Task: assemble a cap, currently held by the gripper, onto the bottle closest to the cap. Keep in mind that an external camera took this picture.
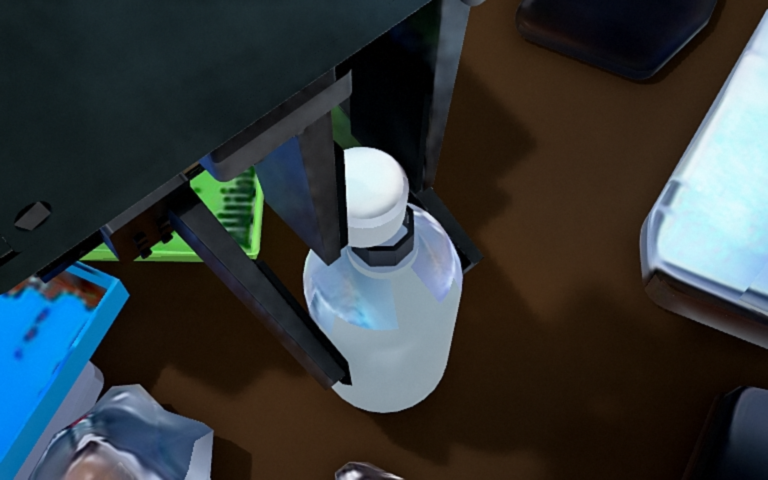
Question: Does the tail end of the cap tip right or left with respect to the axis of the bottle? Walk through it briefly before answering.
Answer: Leading end at [361, 207]
10 mm back along its center line: [362, 188]
If it were straight, that would be at [360, 187]
The difference has a component of 2.1 px right
At about 4.19 px/mm, that's 2.1 / 4.19 = 0.5 mm
Its tail end leans asin(0.5 / 10) = 3° that way, so its leading end points left
Answer: right

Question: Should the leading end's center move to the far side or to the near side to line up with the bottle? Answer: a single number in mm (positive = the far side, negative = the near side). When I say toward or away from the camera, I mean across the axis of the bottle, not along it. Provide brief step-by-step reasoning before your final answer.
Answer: Leading end at [361, 207], bottle at [382, 222]
Gap along the axis ≈ 2.6 mm
Pushed straight on, it lands at [361, 212]
Its miss has a component of 10.5 px to the far side
Scale that way ≈ 3.52 px/mm
Offset = 10.5 / 3.52 = 3.0 mm
Answer: -3.0

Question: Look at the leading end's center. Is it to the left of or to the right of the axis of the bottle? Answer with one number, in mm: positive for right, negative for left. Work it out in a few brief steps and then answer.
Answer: Leading end at [361, 207], bottle at [382, 222]
Gap along the axis ≈ 2.6 mm
Pushed straight on, it lands at [361, 212]
Its miss has a component of 20.3 px left
Scale that way ≈ 3.98 px/mm
Offset = 20.3 / 3.98 = 5.1 mm
Answer: -5.1

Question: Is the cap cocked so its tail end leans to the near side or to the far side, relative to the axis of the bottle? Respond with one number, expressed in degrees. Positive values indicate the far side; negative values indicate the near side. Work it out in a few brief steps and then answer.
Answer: If it were straight, the cap would be seen about 28° from end-on
It's seen about 27° from end-on
Its tail end leans 28 - 27 = 1° to the near side, so its leading end points to the far side
Answer: -1
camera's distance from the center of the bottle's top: 21.1 cm
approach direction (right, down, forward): [0.00, 0.44, 0.90]
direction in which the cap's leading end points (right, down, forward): [-0.05, 0.41, 0.91]
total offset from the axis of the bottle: 5.9 mm
